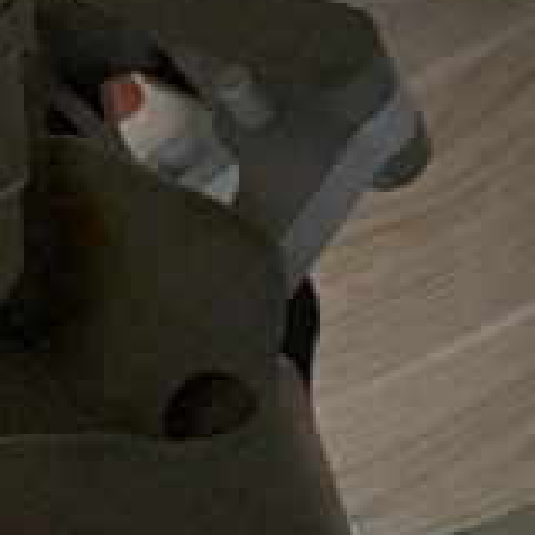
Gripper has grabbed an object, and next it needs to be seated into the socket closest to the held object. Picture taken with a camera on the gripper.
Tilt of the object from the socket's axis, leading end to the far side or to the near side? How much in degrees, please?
far side, 10 deg
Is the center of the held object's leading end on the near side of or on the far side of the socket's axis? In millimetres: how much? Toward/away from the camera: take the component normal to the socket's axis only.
far side, 10 mm
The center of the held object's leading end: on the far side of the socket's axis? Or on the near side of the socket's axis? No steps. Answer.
far side
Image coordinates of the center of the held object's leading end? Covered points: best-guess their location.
(125, 112)
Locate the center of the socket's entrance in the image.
(183, 157)
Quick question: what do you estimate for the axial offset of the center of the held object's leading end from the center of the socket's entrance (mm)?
19 mm
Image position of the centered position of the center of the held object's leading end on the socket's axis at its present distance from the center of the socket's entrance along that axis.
(143, 128)
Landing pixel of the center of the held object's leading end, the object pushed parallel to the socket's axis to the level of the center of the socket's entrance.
(165, 141)
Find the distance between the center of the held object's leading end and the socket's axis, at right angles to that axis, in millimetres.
10 mm
